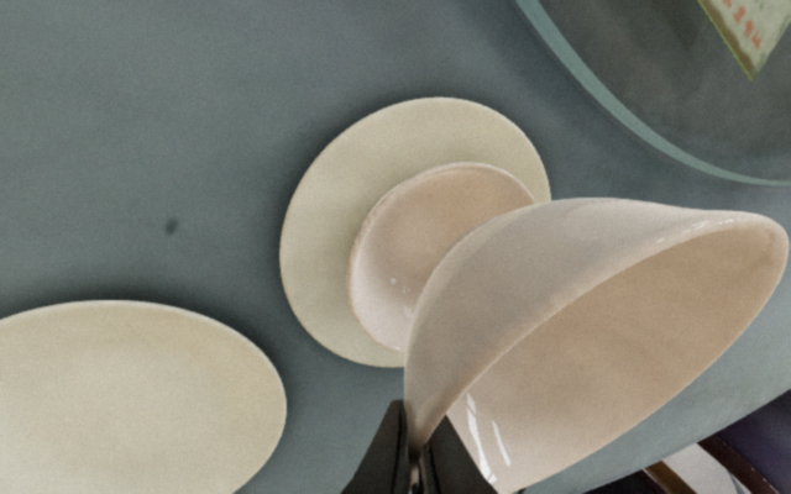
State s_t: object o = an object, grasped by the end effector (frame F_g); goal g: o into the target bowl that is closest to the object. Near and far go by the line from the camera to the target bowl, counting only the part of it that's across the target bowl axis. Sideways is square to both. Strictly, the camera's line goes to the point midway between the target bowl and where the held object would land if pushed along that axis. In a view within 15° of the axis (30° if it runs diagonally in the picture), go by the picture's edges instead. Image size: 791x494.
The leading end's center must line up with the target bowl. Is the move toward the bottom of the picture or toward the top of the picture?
down

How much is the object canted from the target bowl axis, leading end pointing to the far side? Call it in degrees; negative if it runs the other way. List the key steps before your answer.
Leading end at (488, 270)
50 mm back along its center line: (585, 381)
If it were straight, that would be at (591, 357)
The difference has a component of 17.8 px to the far side
At about 2.01 px/mm, that's 17.8 / 2.01 = 8.9 mm
Its tail end leans asin(8.9 / 50) = 10° that way, so its leading end points to the near side
=> -10

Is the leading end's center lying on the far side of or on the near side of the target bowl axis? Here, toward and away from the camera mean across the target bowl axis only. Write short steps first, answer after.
Leading end at (488, 270), target bowl at (452, 271)
Gap along the axis ≈ 41.8 mm
Pushed straight in, it lands at (441, 231)
Its miss has a component of 35.3 px to the near side
Scale that way ≈ 1.6 px/mm
Offset = 35.3 / 1.6 = 22.1 mm
=> near side

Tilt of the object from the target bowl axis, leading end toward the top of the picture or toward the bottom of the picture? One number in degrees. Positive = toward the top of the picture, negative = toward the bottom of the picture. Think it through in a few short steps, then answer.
Leading end at (488, 270)
50 mm back along its center line: (585, 381)
If it were straight, that would be at (591, 357)
The difference has a component of 21.3 px toward the bottom of the picture
At about 3.72 px/mm, that's 21.3 / 3.72 = 5.7 mm
Its tail end leans asin(5.7 / 50) = 7° that way, so its leading end points toward the top of the picture
=> 7
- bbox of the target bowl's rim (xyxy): [353, 169, 539, 353]
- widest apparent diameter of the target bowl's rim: 205 px
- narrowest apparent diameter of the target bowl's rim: 160 px
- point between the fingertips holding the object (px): (412, 421)
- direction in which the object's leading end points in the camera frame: [-0.35, -0.57, 0.74]
